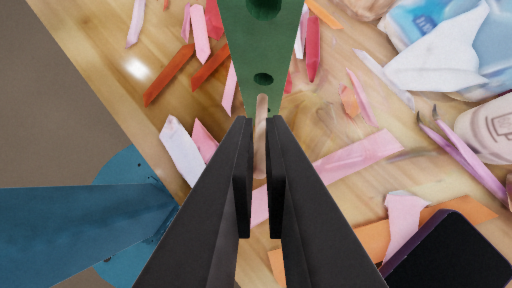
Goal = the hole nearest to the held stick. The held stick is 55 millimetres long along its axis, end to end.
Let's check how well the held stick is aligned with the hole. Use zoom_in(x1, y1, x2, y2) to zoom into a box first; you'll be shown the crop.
zoom_in(210, 60, 310, 160)
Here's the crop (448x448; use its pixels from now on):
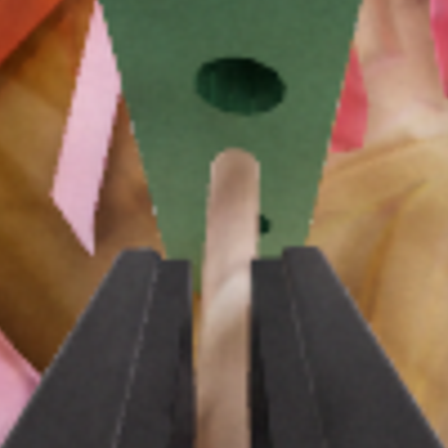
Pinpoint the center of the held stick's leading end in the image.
(234,166)
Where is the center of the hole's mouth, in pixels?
(239,87)
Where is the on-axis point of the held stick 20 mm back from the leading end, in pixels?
(230,267)
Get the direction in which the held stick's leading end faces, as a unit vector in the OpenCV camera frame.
[0.05, -0.82, 0.57]
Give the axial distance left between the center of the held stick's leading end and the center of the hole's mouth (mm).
8.4
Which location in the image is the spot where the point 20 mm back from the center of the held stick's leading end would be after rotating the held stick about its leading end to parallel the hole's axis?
(216,296)
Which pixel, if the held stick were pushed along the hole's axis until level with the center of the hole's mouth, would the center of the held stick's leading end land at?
(242,114)
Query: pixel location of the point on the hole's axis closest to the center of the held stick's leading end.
(231,142)
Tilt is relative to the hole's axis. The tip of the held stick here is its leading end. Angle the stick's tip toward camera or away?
toward
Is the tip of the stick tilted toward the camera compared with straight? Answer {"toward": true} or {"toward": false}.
{"toward": false}
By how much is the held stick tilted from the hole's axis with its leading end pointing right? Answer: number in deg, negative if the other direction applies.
-3
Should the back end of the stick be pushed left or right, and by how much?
Left, 3°
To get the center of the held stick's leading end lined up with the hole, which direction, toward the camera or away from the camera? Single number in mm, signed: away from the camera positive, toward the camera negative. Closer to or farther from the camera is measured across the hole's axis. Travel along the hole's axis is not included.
-6.3
